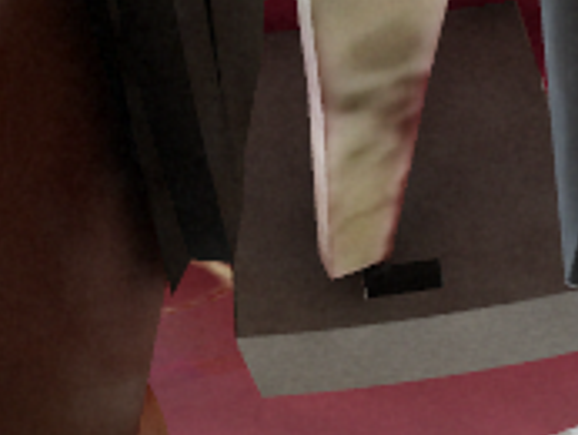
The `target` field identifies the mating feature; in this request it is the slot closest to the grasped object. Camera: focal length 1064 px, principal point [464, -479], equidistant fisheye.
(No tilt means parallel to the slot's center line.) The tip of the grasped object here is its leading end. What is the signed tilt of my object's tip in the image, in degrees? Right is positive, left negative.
-5.6°
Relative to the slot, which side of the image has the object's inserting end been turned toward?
Left
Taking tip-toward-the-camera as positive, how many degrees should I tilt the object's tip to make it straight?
9.0 degrees
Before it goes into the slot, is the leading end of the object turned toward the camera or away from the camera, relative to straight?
away
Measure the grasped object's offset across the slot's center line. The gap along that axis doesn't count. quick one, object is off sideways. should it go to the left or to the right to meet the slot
to the right
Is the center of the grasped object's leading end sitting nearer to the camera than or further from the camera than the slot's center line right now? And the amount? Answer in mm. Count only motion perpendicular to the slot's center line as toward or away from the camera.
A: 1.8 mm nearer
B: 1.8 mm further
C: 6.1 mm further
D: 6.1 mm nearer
B
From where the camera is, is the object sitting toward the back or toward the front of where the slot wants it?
back
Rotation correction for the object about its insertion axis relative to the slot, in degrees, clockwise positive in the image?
+17.2
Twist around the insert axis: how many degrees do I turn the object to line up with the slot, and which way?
17.2°, clockwise
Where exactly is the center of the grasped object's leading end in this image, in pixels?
[355, 258]
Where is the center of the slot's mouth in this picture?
[402, 278]
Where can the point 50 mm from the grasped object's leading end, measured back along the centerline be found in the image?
[365, 72]
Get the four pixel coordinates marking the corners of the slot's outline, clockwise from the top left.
[361, 268], [438, 258], [445, 287], [365, 298]
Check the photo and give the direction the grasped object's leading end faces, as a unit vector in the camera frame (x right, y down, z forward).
[-0.10, 0.88, 0.47]
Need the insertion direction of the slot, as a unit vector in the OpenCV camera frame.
[0.03, 0.94, 0.35]
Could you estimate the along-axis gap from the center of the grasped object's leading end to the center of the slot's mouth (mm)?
4.7 mm
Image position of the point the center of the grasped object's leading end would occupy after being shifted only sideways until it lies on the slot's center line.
[400, 262]
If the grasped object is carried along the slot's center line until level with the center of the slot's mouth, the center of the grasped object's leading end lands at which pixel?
[359, 274]
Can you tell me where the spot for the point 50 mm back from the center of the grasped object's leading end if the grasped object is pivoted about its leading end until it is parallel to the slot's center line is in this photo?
[307, 18]
